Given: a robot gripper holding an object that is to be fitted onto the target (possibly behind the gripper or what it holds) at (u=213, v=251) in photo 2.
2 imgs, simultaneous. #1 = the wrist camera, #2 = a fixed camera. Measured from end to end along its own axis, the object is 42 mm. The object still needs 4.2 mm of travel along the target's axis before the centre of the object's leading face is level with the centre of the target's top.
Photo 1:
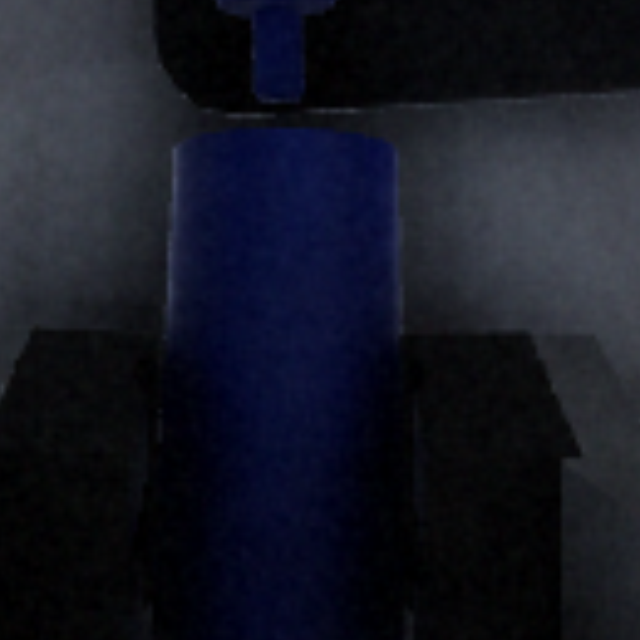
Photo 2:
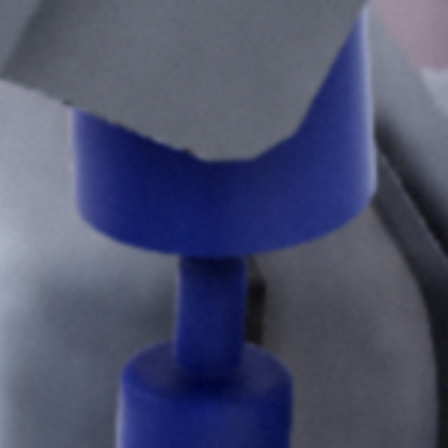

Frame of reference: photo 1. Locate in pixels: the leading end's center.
(286, 152)
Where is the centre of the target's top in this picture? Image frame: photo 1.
(280, 100)
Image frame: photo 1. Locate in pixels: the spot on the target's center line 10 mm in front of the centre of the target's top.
(285, 228)
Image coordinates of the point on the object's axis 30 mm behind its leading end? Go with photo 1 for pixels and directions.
(279, 606)
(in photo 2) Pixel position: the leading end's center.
(224, 186)
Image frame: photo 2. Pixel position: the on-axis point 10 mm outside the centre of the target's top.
(223, 101)
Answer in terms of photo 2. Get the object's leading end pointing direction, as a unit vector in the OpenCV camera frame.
[0.03, 0.93, 0.37]
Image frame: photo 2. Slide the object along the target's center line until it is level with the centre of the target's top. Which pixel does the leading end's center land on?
(220, 248)
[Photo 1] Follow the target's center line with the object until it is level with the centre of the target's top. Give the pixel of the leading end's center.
(283, 101)
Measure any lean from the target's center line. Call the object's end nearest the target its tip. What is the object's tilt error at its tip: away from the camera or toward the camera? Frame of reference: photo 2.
The tip is off by 5.2° away from the camera.
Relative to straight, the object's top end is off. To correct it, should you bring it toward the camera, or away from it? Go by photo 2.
away
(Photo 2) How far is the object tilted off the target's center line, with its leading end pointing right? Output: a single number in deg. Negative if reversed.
+5.8
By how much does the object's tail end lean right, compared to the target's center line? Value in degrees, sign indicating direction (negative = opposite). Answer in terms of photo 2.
-5.8
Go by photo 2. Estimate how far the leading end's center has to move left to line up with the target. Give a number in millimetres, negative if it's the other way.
0
